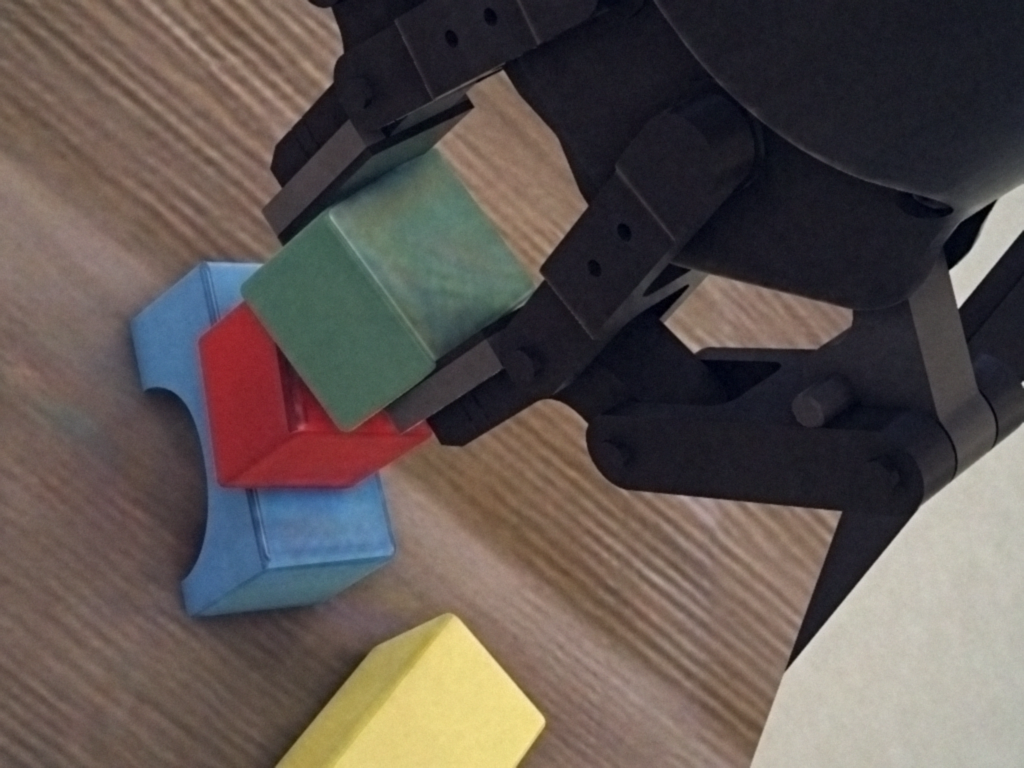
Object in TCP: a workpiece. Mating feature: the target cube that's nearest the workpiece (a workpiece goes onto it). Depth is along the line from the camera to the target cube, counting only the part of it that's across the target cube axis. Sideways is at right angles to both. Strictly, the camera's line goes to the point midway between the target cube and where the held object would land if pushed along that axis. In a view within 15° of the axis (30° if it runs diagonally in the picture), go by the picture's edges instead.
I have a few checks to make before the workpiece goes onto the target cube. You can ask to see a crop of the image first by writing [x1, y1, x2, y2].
[90, 110, 530, 550]
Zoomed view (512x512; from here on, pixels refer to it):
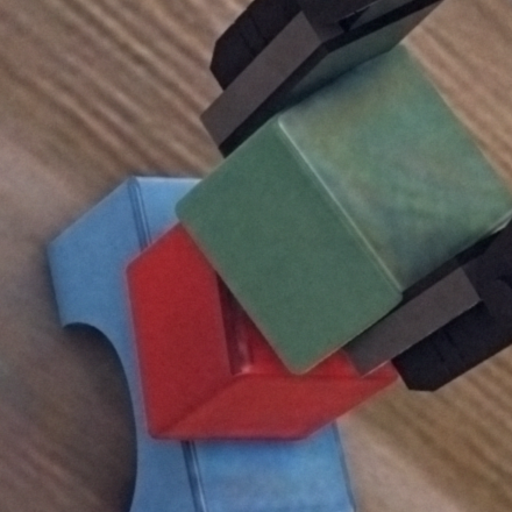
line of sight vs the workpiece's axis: 41°
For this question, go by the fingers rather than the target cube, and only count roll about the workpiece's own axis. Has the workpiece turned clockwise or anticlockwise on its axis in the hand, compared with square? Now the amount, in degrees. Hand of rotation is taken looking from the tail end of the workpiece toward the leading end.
6° anticlockwise
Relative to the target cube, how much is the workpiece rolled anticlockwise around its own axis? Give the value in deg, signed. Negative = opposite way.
33
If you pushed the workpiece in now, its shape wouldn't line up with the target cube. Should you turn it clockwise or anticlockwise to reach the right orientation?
Turn it clockwise.
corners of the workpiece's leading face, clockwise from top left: x=165, y=207, x=294, y=125, x=414, y=290, x=292, y=381
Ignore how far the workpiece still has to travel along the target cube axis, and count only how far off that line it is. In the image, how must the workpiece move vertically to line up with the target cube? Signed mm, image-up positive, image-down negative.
-6 mm
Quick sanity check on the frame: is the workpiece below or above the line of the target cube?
Above
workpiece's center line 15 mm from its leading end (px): x=348, y=207
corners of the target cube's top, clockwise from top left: x=217, y=185, x=374, y=201, x=406, y=379, x=245, y=372
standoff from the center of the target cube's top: 0.7 cm
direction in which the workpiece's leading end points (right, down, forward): [-0.58, 0.38, 0.72]
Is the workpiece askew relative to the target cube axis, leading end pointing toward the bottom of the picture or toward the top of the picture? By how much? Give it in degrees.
1° down
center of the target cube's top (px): x=312, y=283
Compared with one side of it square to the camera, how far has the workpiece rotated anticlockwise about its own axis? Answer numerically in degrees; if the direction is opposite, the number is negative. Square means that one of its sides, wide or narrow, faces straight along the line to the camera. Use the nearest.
-2
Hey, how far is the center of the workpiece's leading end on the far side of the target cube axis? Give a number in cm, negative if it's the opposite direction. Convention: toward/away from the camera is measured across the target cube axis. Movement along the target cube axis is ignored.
-0.5
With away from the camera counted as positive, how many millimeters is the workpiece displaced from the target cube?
-5 mm
